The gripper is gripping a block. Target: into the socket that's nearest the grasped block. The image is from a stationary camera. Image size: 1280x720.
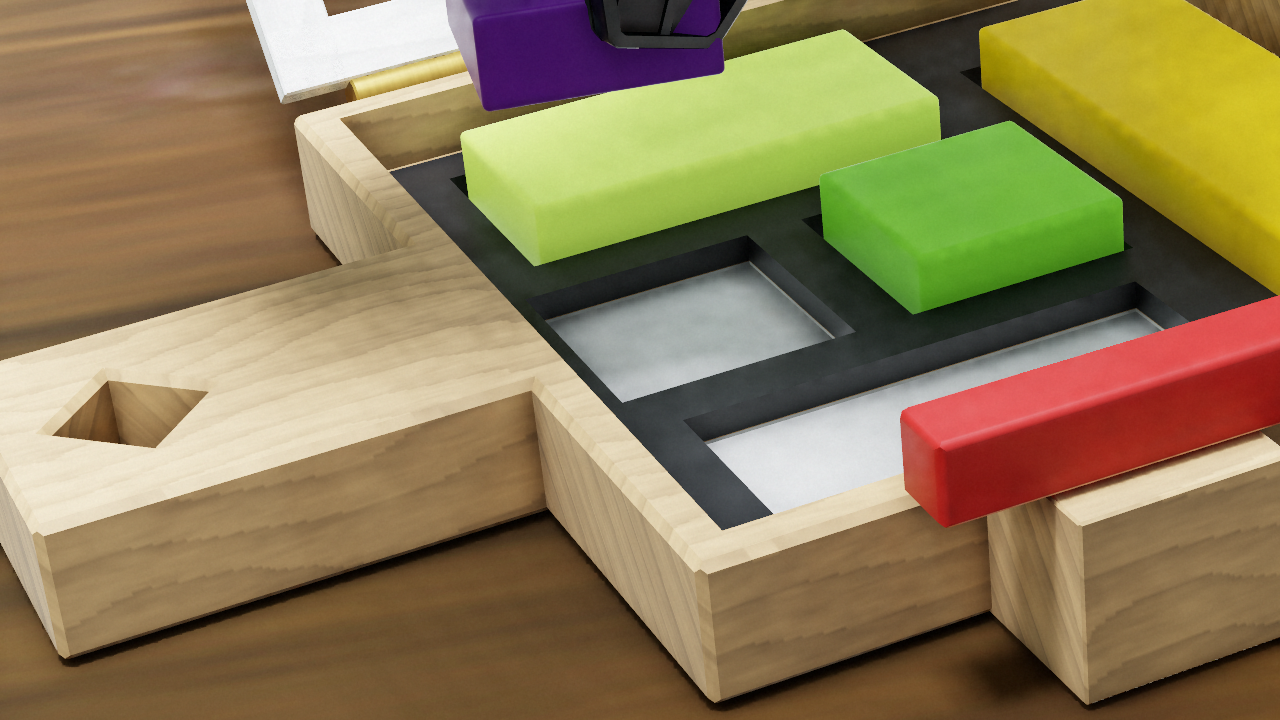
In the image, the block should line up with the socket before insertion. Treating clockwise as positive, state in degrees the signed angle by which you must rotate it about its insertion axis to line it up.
-12°

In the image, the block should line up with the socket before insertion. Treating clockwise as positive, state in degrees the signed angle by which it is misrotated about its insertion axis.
+12°

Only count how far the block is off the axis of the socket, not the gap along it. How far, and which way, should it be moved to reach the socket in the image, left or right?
8.6 mm right

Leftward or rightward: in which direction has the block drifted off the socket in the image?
Leftward

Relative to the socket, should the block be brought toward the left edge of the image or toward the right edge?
It should be brought toward the right edge.

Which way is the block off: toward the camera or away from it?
Away from the camera, 1.7 mm.

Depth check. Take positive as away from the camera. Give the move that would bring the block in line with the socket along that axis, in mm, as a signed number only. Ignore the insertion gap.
-1.7
